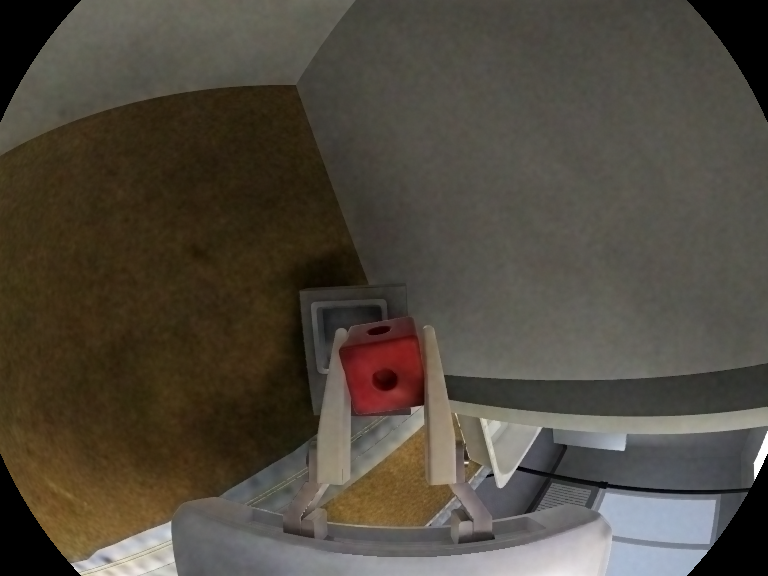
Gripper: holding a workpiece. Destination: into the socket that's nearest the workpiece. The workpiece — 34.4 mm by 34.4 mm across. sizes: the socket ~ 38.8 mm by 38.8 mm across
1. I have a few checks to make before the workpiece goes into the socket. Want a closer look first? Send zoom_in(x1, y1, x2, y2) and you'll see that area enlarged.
zoom_in(280, 200, 530, 450)
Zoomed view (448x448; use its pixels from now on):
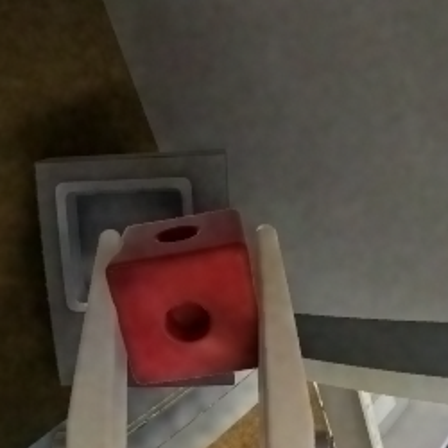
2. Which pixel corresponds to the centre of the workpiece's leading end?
(191, 269)
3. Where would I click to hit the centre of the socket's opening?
(126, 247)
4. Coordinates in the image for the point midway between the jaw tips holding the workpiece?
(188, 238)
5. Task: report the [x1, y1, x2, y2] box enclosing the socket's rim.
[64, 187, 187, 302]
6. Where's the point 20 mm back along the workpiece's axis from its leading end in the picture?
(189, 297)
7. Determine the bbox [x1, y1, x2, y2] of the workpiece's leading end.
[124, 205, 256, 325]
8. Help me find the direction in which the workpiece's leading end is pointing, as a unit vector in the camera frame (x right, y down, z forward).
[0.04, -0.17, 0.98]
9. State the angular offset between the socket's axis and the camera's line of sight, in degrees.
17.1
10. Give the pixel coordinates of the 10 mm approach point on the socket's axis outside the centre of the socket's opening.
(121, 255)
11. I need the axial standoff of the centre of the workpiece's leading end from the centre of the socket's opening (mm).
15
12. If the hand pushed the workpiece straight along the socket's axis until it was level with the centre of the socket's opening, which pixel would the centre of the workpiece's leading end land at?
(193, 256)
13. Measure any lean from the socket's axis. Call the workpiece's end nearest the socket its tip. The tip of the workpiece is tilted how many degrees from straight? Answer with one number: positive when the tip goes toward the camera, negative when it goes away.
+5.0°
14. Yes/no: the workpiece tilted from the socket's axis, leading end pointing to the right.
no
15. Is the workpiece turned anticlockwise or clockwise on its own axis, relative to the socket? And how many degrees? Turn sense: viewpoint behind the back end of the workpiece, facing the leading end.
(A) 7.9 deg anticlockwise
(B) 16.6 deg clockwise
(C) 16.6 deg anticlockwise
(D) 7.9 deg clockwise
A
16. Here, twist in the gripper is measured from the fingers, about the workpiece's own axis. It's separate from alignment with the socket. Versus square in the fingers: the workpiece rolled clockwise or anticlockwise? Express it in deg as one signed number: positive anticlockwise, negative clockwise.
8.4
